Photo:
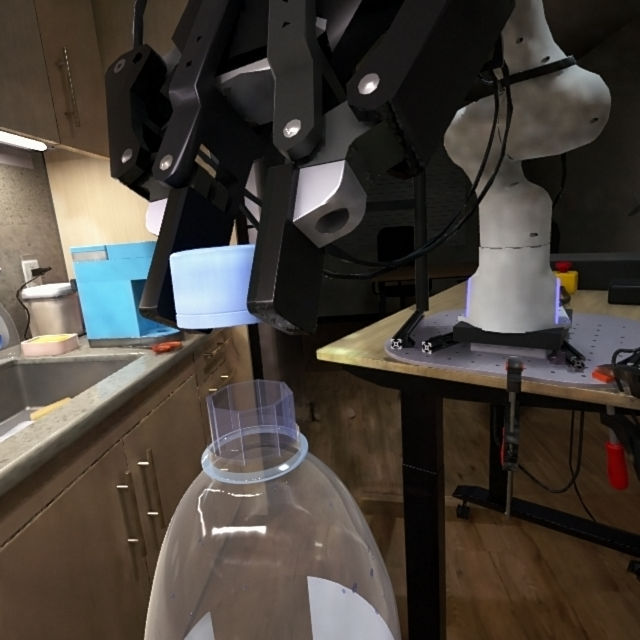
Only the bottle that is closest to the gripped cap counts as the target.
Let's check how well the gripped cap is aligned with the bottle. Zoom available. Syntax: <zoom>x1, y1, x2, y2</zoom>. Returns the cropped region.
<zoom>130, 250, 370, 490</zoom>
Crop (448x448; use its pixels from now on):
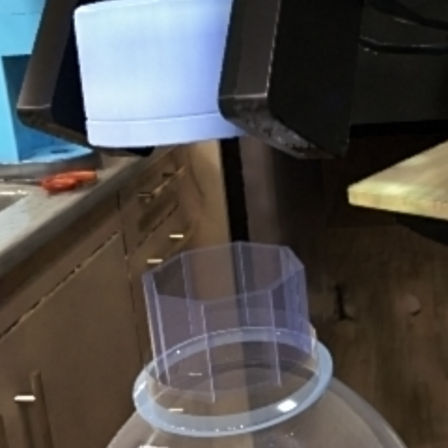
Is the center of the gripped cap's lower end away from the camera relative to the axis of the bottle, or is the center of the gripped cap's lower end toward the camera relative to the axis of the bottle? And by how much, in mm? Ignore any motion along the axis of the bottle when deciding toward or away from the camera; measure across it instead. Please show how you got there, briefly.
Lower end at (198, 129), bottle at (222, 270)
Gap along the axis ≈ 22.3 mm
Pushed straight on, it lands at (216, 274)
Its miss has a component of 3.2 px toward the camera
Scale that way ≈ 2.45 px/mm
Offset = 3.2 / 2.45 = 1.3 mm
=> toward, 1.3 mm
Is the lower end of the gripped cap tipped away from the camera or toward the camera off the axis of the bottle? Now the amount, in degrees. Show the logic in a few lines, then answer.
If it were straight, the gripped cap would be seen about 79° from end-on
It's seen about 84° from end-on
Its tail end leans 84 - 79 = 5° away from the camera, so its lower end points toward the camera
=> toward, 5°
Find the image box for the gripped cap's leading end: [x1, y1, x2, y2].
[89, 114, 303, 147]
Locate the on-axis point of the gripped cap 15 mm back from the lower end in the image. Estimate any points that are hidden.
(186, 24)
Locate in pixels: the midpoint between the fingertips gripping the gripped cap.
(177, 142)
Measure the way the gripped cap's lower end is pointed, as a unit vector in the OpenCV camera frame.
[0.10, 0.99, 0.13]
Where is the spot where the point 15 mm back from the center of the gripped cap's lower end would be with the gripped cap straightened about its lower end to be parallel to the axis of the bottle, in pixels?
(186, 24)
